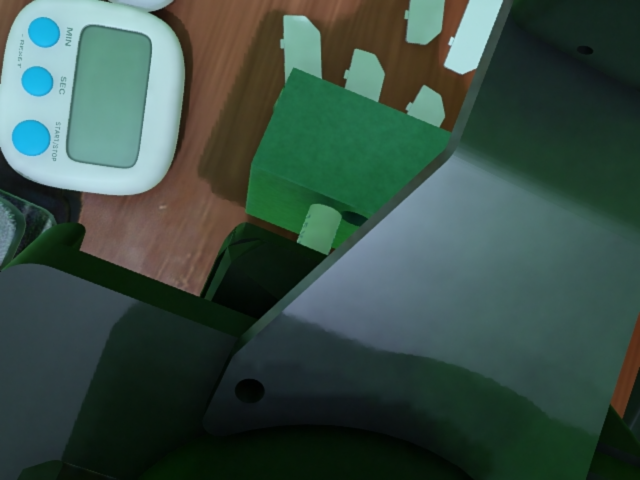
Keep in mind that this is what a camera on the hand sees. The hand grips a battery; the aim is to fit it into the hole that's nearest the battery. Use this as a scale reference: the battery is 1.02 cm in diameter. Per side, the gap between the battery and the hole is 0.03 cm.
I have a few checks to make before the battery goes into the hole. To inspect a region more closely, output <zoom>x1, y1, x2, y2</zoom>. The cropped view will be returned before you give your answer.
<zoom>240, 140, 400, 300</zoom>
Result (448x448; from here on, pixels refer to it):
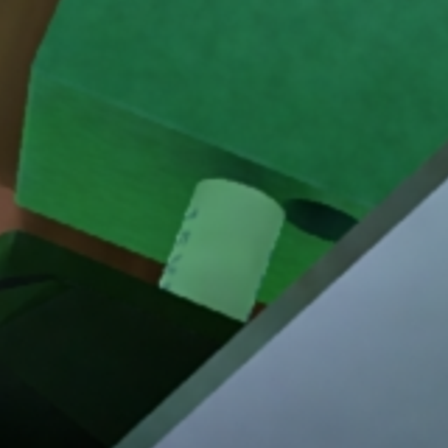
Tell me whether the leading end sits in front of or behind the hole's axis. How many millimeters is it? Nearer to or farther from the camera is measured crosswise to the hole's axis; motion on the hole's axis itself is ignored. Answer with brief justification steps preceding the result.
Leading end at [242, 197], hole at [323, 222]
Gap along the axis ≈ 2.7 mm
Pushed straight in, it lands at [250, 176]
Its miss has a component of 17.0 px toward the viewer
Scale that way ≈ 3.19 px/mm
Offset = 17.0 / 3.19 = 5.3 mm
=> In front, 5.3 mm
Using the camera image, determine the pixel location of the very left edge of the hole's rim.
[278, 205]
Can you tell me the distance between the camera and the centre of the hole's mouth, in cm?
19.2 cm
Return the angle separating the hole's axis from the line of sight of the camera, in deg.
69 degrees
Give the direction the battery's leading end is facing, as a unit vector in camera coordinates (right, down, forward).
[0.33, -0.89, 0.31]
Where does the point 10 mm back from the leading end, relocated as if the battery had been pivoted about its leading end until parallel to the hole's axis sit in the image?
[211, 278]
